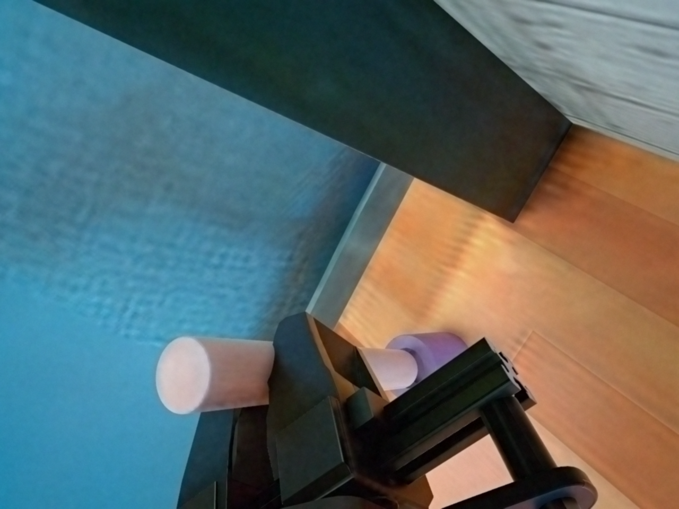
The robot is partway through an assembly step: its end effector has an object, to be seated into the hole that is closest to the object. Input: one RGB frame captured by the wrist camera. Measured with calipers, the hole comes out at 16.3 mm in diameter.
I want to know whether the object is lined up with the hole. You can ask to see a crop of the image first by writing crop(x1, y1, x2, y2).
crop(330, 300, 450, 420)
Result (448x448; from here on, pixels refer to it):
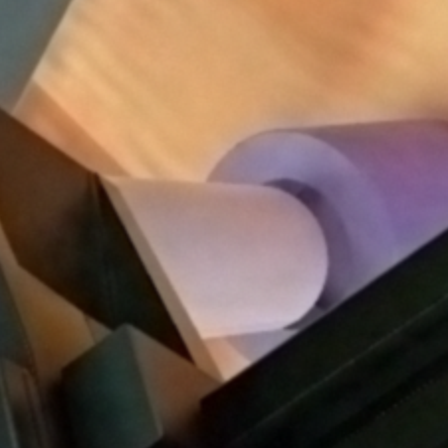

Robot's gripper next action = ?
Swing the object's tail end 3° toward the bottom of the picture and 14° away from the viewer, pivoting on its leading end. Then slide it straight in.

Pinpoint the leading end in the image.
[262, 257]

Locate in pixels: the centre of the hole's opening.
[287, 253]

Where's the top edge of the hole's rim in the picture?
[273, 179]

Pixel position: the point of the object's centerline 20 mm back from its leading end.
[186, 259]

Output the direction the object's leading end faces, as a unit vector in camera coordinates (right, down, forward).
[0.48, 0.19, 0.86]

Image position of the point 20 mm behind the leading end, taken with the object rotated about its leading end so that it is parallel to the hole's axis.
[145, 276]

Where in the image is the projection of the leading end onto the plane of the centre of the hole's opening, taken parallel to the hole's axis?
[289, 253]

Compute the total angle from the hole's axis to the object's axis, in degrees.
15°
